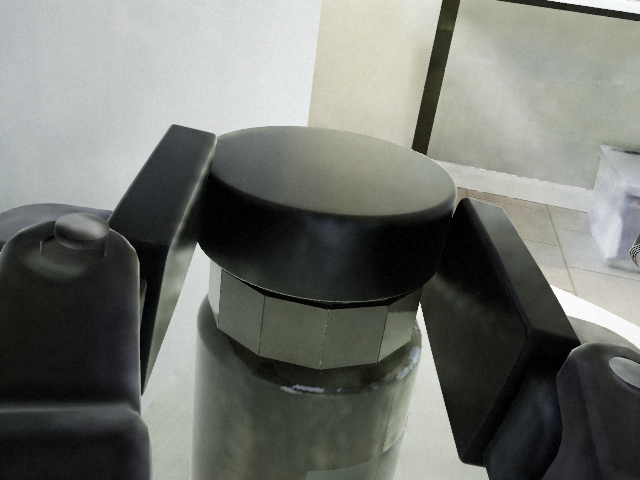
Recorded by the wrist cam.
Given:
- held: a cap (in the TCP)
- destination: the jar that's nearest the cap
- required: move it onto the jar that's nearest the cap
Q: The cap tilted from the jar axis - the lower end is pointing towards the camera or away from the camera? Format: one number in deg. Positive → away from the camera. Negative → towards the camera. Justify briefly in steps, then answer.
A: If it were straight, the cap would be seen about 65° from end-on
It's seen about 64° from end-on
Its top leans 65 - 64 = 1° towards the camera, so its lower end points away from the camera
=> 1
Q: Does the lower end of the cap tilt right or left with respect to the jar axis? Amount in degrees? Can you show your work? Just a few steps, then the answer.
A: Lower end at (318, 237)
10 mm back along its center line: (324, 186)
If it were straight, that would be at (325, 186)
The difference has a component of 0.6 px left
At about 5.76 px/mm, that's 0.6 / 5.76 = 0.1 mm
Its top leans asin(0.1 / 10) = 1° that way, so its lower end points right
=> 1° right
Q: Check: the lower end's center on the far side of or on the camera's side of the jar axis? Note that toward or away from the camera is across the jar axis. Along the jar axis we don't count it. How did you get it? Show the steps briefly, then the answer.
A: Lower end at (318, 237), jar at (320, 251)
Gap along the axis ≈ 1.5 mm
Pushed straight on, it lands at (317, 245)
Its miss has a component of 5.2 px away from the camera
Scale that way ≈ 2.45 px/mm
Offset = 5.2 / 2.45 = 2.1 mm
=> Far side
